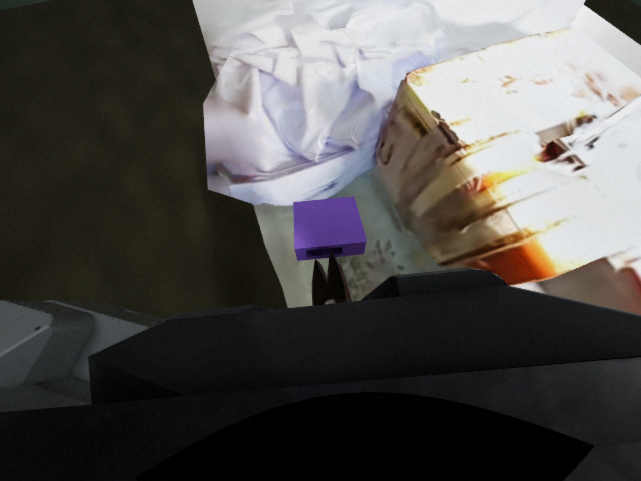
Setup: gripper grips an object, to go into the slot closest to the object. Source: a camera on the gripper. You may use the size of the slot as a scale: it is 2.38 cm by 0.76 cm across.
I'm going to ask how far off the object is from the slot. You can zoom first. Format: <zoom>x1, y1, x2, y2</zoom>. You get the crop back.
<zoom>260, 210, 370, 320</zoom>
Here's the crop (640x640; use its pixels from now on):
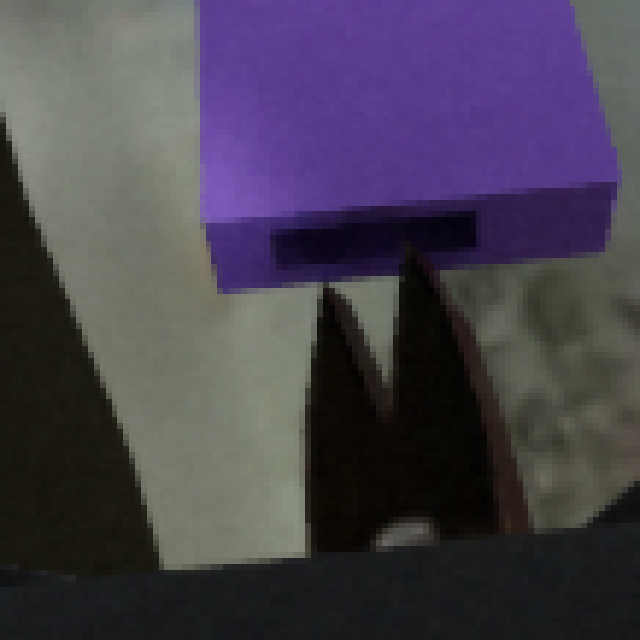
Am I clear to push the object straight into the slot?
Not yet. Turn the object 30° clockwise, as seen from its rear end. Then guide it straight in.
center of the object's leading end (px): x=377, y=269
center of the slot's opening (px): x=374, y=240
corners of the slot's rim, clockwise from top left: x=268, y=232, x=478, y=211, x=476, y=248, x=274, y=269
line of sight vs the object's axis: 56°
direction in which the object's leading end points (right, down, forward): [-0.10, -0.78, 0.62]
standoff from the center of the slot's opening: 0.0037 m
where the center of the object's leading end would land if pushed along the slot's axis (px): x=373, y=242
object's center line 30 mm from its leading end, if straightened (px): x=409, y=522
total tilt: 0°
